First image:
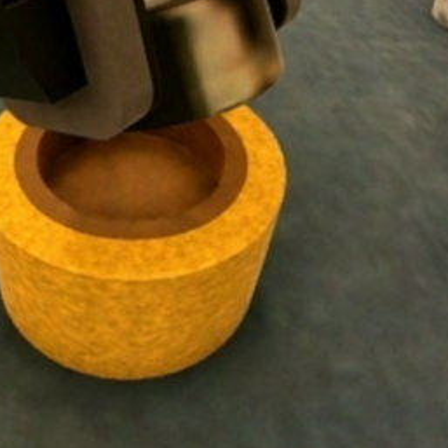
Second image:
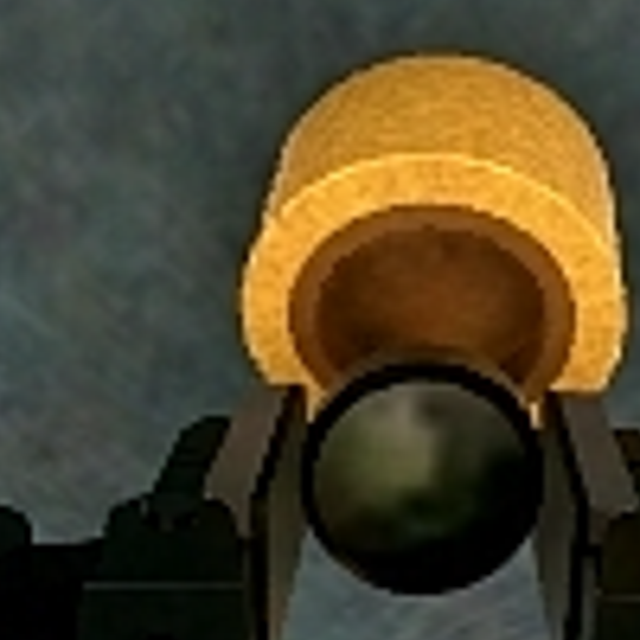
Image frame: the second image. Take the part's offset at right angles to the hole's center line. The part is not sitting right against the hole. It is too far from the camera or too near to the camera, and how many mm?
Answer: Too far from the camera, by 9 mm.
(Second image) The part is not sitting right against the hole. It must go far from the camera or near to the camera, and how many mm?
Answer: Near to the camera, by 9 mm.
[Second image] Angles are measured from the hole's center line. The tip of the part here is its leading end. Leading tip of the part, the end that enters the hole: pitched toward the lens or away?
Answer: Away
